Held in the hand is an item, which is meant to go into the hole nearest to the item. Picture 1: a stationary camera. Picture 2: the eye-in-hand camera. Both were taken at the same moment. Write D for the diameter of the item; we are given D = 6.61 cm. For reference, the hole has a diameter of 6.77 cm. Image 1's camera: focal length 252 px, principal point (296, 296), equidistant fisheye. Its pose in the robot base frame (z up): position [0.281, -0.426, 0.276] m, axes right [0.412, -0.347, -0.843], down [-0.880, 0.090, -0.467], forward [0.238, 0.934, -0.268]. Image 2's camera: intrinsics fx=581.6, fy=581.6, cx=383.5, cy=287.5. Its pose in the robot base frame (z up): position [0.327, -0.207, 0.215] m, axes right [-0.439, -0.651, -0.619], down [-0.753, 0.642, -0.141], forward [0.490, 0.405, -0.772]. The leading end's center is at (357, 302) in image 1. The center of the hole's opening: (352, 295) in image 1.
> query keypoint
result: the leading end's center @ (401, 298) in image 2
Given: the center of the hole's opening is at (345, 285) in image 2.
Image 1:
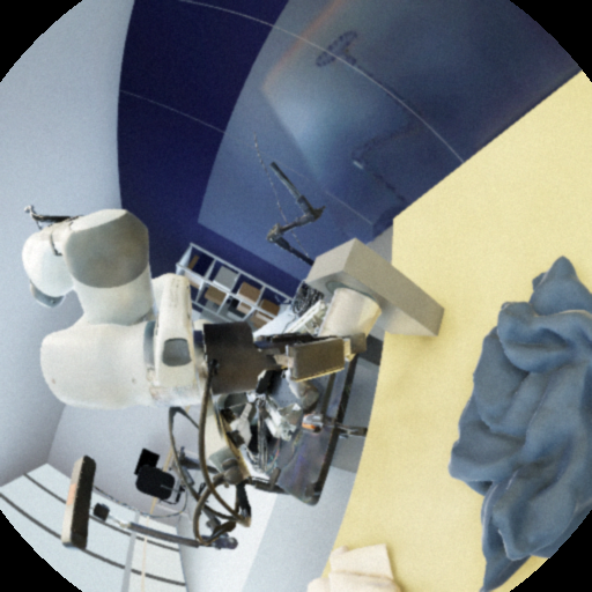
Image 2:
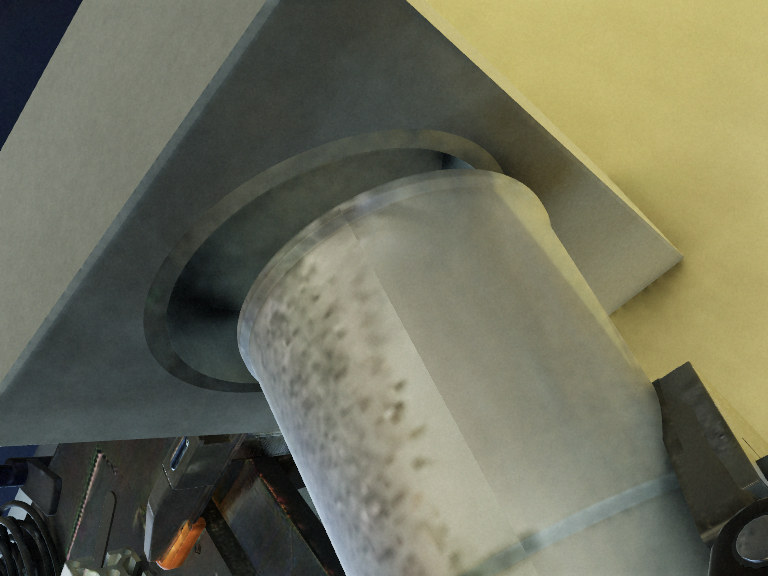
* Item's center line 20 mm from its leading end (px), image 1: (351, 315)
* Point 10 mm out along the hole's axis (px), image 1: (349, 302)
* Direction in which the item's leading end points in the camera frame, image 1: [0.49, -0.83, 0.27]
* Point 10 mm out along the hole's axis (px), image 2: (366, 325)
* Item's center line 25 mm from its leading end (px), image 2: (458, 404)
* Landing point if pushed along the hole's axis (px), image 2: (388, 277)
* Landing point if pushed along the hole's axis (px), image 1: (359, 298)
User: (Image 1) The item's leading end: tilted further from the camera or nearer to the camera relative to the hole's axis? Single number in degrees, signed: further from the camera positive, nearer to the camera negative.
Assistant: 3
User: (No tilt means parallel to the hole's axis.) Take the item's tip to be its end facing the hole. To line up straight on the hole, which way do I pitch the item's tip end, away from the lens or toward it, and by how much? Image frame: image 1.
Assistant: Toward the lens, 3°
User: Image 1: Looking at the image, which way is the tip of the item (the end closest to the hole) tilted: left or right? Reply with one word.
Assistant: right
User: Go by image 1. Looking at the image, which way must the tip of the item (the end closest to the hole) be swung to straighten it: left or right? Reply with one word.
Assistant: left
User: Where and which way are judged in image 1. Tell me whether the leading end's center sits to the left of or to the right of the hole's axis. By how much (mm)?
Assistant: Right, 10 mm
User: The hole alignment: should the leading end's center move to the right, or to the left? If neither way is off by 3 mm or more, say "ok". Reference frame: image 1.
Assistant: Left
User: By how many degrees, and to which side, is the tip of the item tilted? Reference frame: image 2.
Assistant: 2° to the right
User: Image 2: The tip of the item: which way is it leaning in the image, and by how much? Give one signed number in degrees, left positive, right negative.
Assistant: -2°
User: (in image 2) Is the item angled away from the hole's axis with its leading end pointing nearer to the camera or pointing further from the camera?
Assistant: Further
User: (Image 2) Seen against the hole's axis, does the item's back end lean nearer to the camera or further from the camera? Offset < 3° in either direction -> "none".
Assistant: Nearer
